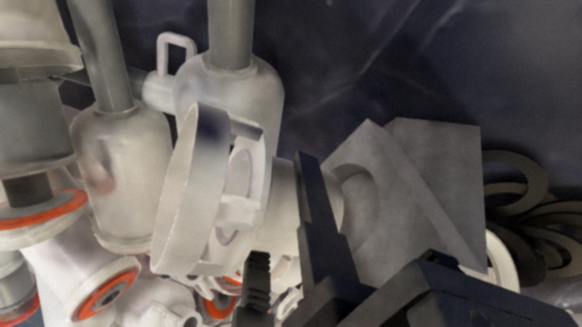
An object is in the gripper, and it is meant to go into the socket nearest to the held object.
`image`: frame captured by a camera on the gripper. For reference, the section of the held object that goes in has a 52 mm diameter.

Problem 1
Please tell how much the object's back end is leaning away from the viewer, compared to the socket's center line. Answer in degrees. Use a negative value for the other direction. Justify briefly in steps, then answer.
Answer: Leading end at x=317, y=213
50 mm back along its center line: x=238, y=197
If it were straight, that would be at x=246, y=187
The difference has a component of 4.7 px away from the viewer
At about 0.82 px/mm, that's 4.7 / 0.82 = 5.7 mm
Its back end leans asin(5.7 / 50) = 7° that way, so its leading end points toward the viewer
Answer: 7
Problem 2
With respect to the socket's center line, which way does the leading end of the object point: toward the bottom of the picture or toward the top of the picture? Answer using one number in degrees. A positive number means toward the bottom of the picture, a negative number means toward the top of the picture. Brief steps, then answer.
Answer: Leading end at x=317, y=213
50 mm back along its center line: x=238, y=197
If it were straight, that would be at x=246, y=187
The difference has a component of 12.3 px toward the bottom of the picture
At about 1.93 px/mm, that's 12.3 / 1.93 = 6.4 mm
Its back end leans asin(6.4 / 50) = 7° that way, so its leading end points toward the top of the picture
Answer: -7
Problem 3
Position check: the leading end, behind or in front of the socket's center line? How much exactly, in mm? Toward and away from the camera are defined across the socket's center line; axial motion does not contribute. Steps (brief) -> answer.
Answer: Leading end at x=317, y=213, socket at x=338, y=209
Gap along the axis ≈ 6.7 mm
Pushed straight in, it lands at x=325, y=216
Its miss has a component of 9.6 px away from the viewer
Scale that way ≈ 1.12 px/mm
Offset = 9.6 / 1.12 = 8.6 mm
Answer: Behind, 8.6 mm
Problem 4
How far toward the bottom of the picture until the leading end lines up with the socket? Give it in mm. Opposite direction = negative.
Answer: -6.7
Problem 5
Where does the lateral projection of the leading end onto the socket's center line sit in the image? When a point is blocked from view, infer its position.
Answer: x=330, y=206
